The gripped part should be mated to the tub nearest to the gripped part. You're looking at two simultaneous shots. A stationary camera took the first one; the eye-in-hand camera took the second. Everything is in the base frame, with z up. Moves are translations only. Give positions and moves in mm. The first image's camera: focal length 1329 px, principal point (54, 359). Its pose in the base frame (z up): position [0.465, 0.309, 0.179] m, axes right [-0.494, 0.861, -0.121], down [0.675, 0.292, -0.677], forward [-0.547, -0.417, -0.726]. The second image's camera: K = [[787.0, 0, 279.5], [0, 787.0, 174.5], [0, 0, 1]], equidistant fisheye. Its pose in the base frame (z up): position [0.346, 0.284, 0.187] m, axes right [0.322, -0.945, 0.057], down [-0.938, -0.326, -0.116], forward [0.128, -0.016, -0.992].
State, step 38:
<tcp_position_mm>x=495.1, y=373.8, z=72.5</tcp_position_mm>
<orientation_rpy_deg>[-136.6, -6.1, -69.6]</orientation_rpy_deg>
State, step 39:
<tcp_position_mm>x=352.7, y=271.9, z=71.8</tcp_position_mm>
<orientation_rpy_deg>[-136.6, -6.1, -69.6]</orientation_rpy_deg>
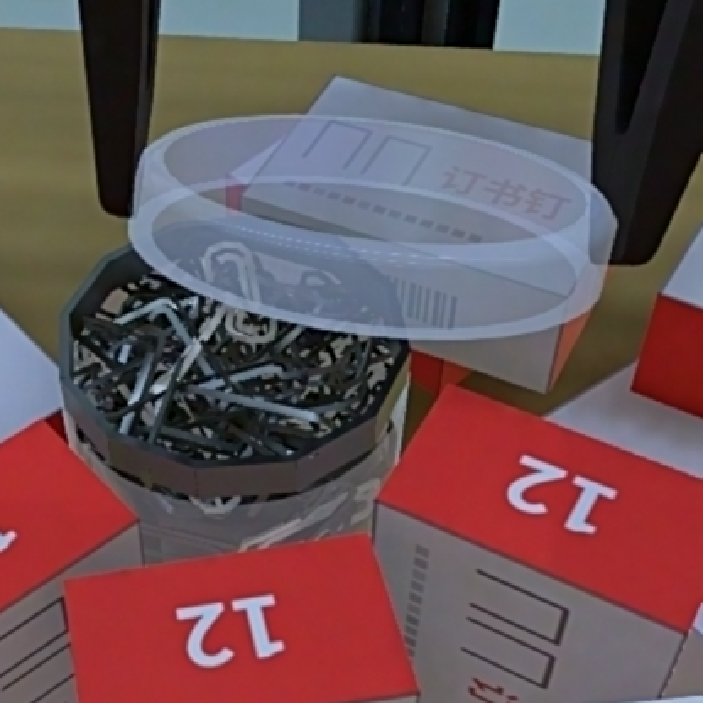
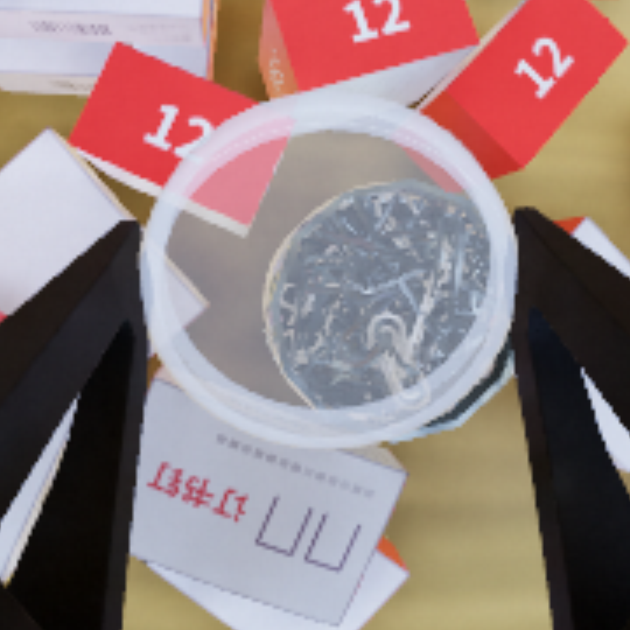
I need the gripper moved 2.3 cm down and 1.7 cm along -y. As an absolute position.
x=352.7, y=254.9, z=48.8

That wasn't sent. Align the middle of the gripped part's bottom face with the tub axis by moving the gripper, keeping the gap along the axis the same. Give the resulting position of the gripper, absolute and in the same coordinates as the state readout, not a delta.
x=350.9, y=253.4, z=71.8

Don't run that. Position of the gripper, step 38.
x=495.1, y=373.8, z=72.5
